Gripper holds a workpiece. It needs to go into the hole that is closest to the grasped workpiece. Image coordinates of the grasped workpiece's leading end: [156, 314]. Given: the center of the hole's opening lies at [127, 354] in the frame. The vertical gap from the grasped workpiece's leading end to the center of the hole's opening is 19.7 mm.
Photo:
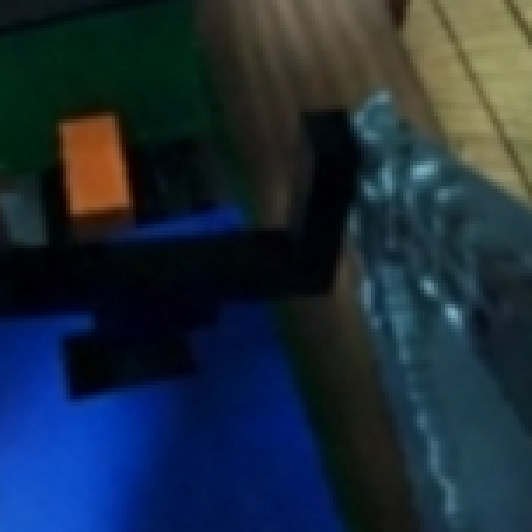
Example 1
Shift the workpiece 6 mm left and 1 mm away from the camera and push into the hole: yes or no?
No. Tilt the workpiece's rear end 3 deg left and 8 deg toward the camera, pivoting on its leading end. Twist it 8 deg counterclockwise, as seen from its rear end. Then make that move, and slide it straight in.
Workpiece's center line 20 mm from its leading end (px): [149, 247]
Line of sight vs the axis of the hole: 18 deg
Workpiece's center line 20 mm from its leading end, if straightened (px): [147, 265]
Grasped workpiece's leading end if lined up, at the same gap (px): [116, 316]
